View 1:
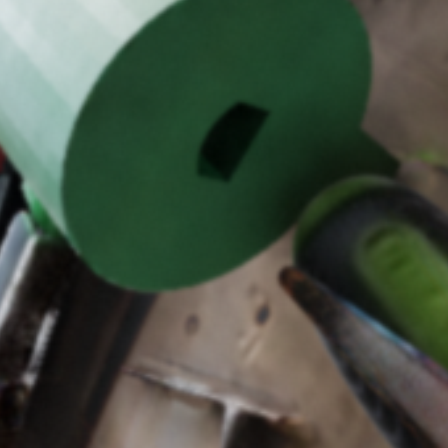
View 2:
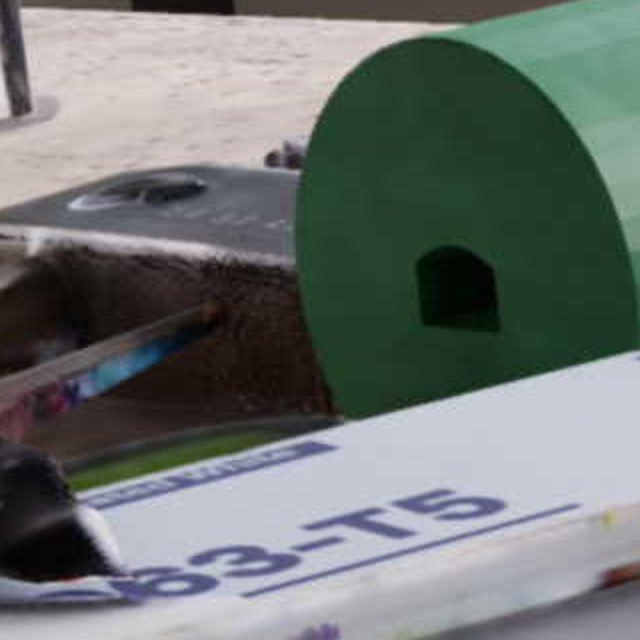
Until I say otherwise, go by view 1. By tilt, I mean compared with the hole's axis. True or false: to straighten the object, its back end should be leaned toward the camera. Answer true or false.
true
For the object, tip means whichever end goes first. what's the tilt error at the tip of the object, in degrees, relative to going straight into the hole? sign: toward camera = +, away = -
+7°
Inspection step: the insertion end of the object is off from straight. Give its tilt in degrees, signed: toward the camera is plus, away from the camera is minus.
7°
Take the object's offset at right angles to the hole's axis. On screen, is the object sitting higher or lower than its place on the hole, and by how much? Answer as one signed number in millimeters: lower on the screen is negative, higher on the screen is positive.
-8 mm
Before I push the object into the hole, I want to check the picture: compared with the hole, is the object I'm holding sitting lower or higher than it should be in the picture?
lower
